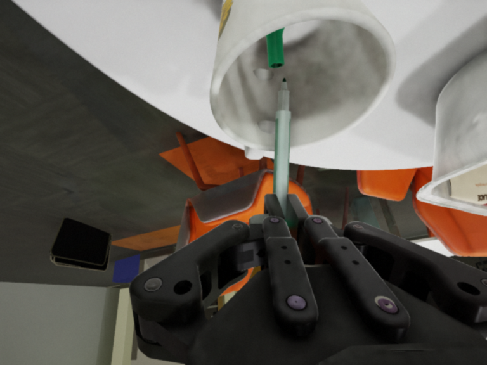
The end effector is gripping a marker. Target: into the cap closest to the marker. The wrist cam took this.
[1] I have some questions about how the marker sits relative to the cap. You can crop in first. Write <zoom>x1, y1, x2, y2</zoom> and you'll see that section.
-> <zoom>230, 50, 330, 150</zoom>
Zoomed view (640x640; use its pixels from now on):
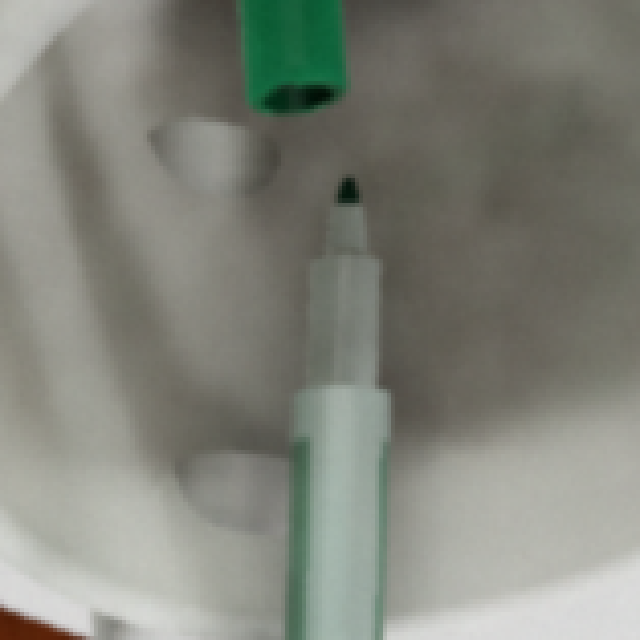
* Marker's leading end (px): [348, 177]
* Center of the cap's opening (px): [297, 99]
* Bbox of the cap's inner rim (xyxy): [262, 85, 334, 112]
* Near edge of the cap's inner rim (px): [296, 86]
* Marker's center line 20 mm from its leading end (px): [341, 380]
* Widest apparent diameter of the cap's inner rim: 73 px
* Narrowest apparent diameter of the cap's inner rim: 24 px
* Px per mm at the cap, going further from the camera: 3.4

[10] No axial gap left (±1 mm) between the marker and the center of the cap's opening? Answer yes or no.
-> No
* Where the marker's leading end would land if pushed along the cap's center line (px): [342, 92]

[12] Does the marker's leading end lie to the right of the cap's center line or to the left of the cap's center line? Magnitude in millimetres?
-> Right, 4.4 mm

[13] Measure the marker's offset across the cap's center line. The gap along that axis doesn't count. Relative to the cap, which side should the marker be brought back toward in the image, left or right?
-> Left

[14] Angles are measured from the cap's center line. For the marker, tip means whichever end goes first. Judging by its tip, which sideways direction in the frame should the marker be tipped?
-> Left

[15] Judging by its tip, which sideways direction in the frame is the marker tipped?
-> Right
